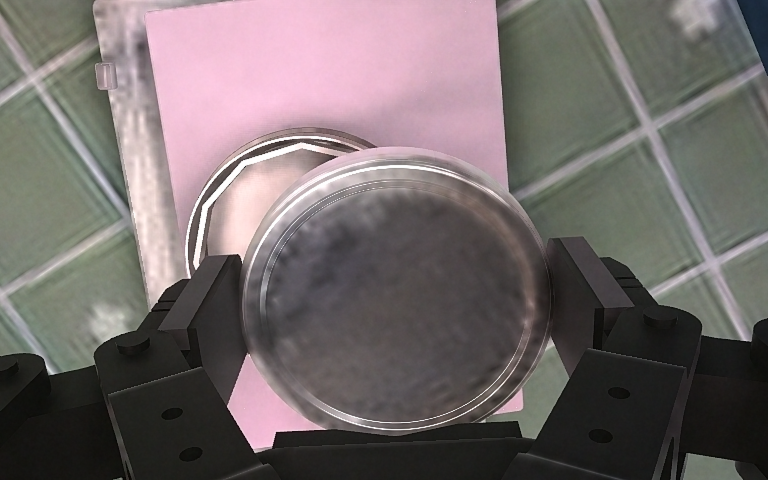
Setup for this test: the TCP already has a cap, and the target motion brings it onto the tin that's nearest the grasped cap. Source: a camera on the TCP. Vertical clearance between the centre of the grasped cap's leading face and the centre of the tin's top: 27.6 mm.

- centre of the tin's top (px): [309, 259]
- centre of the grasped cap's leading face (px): [395, 295]
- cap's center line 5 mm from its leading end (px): [396, 304]
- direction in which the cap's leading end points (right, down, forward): [0.01, -0.34, 0.94]
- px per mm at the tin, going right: 3.9
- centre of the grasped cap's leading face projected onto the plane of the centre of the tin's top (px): [394, 259]

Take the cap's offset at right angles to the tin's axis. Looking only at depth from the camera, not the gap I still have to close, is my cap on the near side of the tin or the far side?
It's on the near side.

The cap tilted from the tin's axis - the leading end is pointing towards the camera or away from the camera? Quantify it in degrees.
towards, 5 degrees

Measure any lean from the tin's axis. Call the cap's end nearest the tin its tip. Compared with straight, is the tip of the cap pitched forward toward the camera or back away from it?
The tip is pitched forward toward the camera.
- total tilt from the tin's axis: 5 degrees
